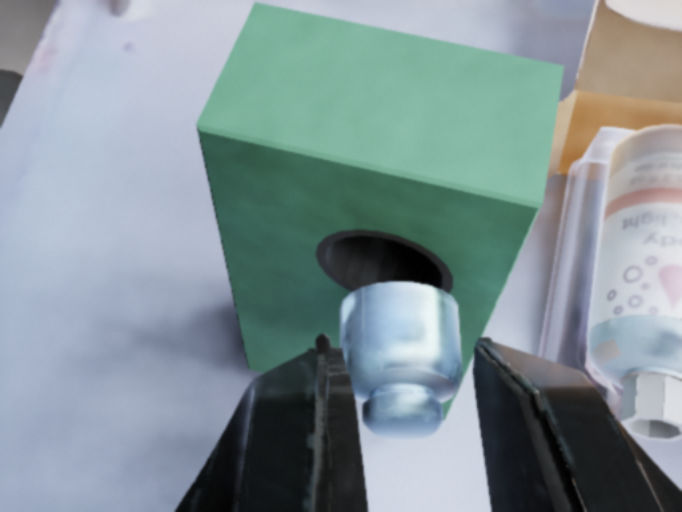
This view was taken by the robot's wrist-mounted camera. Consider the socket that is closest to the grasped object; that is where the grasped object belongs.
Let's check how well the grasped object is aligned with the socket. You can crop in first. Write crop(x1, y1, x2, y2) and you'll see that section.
crop(240, 130, 600, 490)
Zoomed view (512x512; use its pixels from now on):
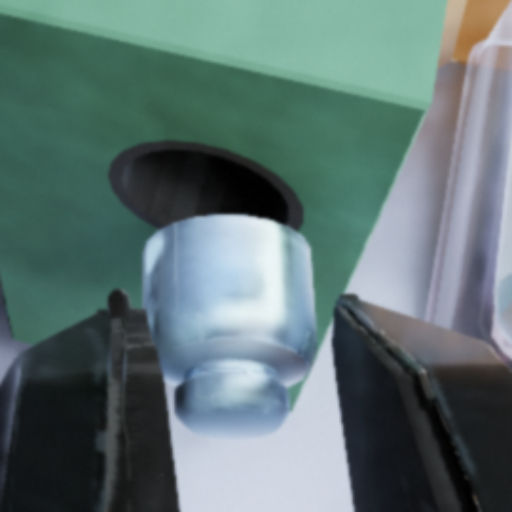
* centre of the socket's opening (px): x=204, y=198
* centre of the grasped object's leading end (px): x=226, y=253
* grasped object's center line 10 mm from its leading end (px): x=229, y=342
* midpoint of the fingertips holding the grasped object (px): x=230, y=320
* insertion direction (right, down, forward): [0.26, -0.83, 0.50]
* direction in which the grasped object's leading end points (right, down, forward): [0.01, -0.85, 0.53]
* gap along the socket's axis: 8 mm
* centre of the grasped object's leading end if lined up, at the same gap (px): x=187, y=259
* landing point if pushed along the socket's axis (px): x=242, y=191
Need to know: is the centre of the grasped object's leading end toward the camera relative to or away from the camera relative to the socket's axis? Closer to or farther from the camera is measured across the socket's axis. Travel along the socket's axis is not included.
toward
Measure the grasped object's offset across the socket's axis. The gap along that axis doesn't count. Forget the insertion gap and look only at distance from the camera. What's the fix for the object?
Move it away from the camera.
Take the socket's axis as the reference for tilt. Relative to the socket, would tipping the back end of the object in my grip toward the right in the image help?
No
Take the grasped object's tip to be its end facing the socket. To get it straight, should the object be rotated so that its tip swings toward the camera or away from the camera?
Toward the camera
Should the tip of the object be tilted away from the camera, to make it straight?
No
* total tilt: 14°
